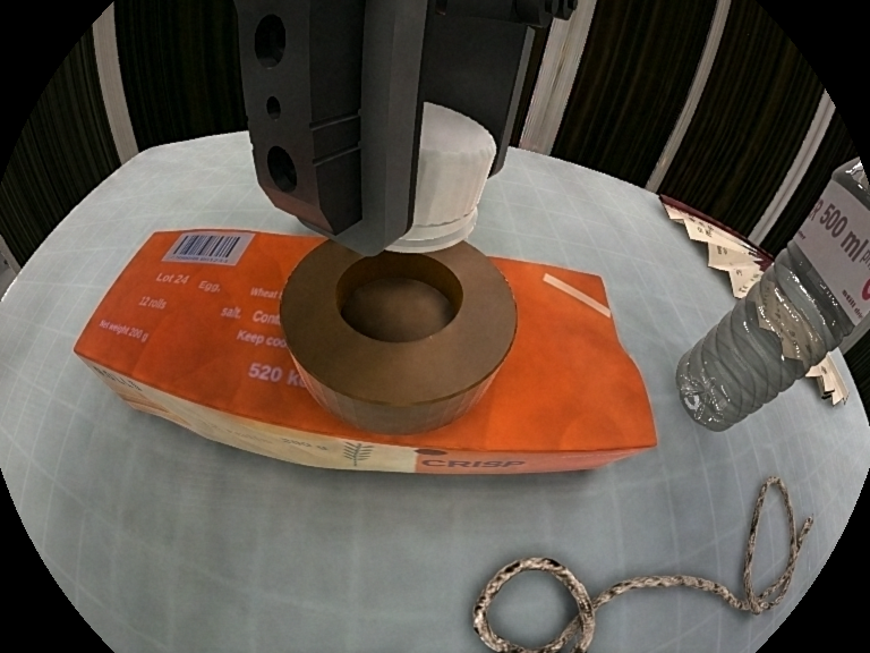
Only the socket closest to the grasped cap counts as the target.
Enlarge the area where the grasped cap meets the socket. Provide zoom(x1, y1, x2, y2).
zoom(170, 0, 580, 410)
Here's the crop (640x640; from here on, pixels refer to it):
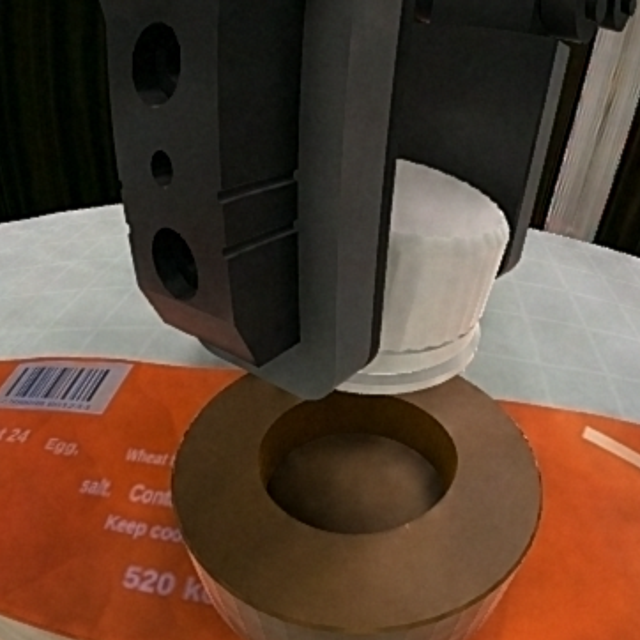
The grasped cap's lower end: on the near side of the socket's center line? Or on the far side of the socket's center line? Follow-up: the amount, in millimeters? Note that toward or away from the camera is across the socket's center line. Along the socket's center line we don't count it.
far side, 0.1 mm
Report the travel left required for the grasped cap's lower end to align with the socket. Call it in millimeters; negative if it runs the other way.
-0.6
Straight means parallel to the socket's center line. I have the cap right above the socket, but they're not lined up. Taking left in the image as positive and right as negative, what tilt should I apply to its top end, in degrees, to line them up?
6.8°
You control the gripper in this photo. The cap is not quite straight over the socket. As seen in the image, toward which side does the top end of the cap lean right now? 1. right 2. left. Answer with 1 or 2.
1
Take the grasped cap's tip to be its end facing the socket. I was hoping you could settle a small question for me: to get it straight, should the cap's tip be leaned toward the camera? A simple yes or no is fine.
Yes
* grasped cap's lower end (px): [366, 317]
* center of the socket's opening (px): [359, 453]
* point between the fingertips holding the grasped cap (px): [378, 252]
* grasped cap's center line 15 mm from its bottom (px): [391, 216]
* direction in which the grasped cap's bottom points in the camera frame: [-0.25, 0.54, 0.80]
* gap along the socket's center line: 26.3 mm
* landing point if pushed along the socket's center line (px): [355, 452]
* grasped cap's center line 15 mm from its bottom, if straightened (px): [376, 211]
